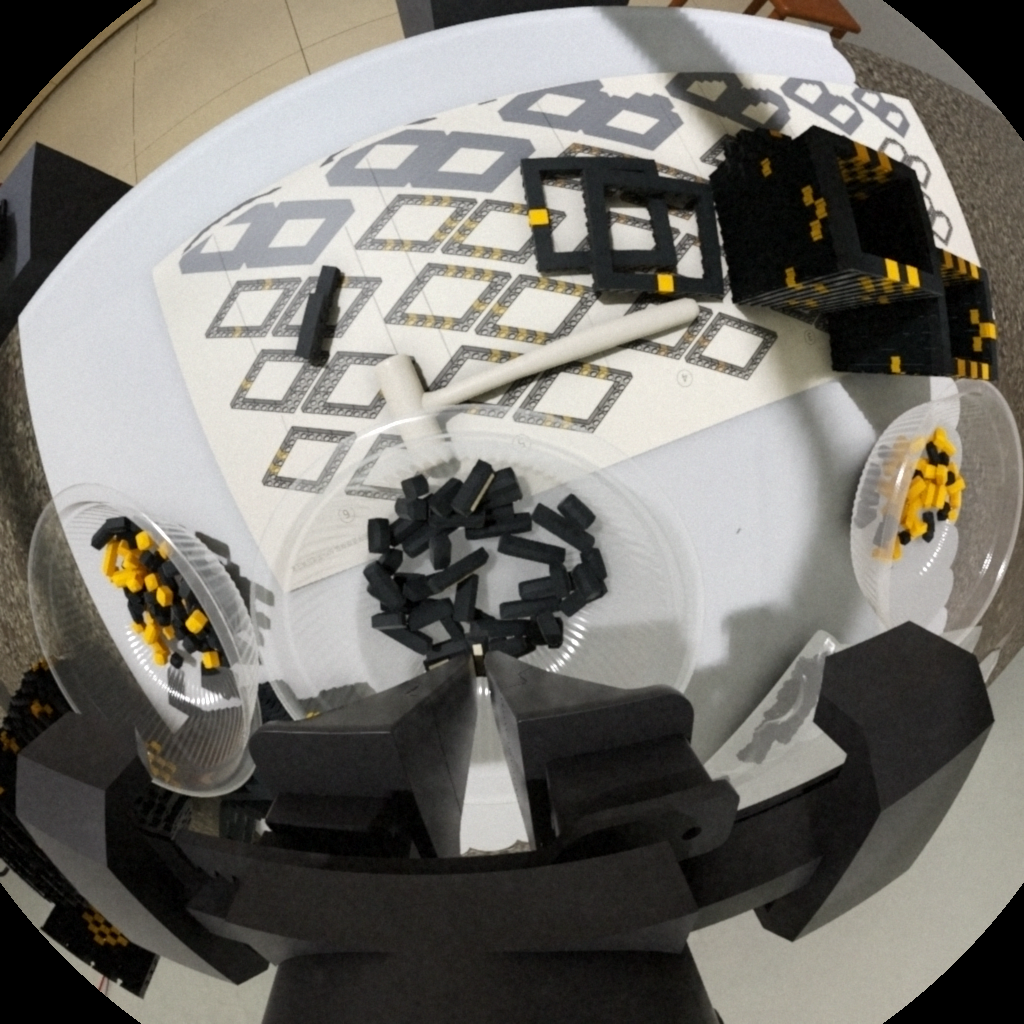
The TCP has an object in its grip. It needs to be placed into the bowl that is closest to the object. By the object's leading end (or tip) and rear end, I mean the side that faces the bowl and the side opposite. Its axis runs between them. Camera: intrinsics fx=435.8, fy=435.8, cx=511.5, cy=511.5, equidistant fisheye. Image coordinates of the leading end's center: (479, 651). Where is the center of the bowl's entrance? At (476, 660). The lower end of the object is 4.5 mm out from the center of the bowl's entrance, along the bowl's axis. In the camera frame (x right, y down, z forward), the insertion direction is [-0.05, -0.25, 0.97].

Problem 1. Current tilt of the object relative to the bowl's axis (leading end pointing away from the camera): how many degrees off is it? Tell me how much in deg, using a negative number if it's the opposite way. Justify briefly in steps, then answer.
Leading end at (479, 651)
10 mm back along its center line: (479, 663)
If it were straight, that would be at (479, 668)
The difference has a component of 5.0 px toward the camera
At about 2.63 px/mm, that's 5.0 / 2.63 = 1.9 mm
Its rear end leans asin(1.9 / 10) = 11° that way, so its leading end points away from the camera
=> 11
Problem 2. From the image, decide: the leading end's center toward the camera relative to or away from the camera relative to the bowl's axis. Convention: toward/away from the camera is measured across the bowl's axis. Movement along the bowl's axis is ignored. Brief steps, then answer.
Leading end at (479, 651), bowl at (476, 660)
Gap along the axis ≈ 4.5 mm
Pushed straight in, it lands at (479, 644)
Its miss has a component of 16.9 px toward the camera
Scale that way ≈ 2.43 px/mm
Offset = 16.9 / 2.43 = 7.0 mm
=> toward
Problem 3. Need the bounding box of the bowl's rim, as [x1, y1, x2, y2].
[269, 433, 688, 796]
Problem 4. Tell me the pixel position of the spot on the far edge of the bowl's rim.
(472, 797)
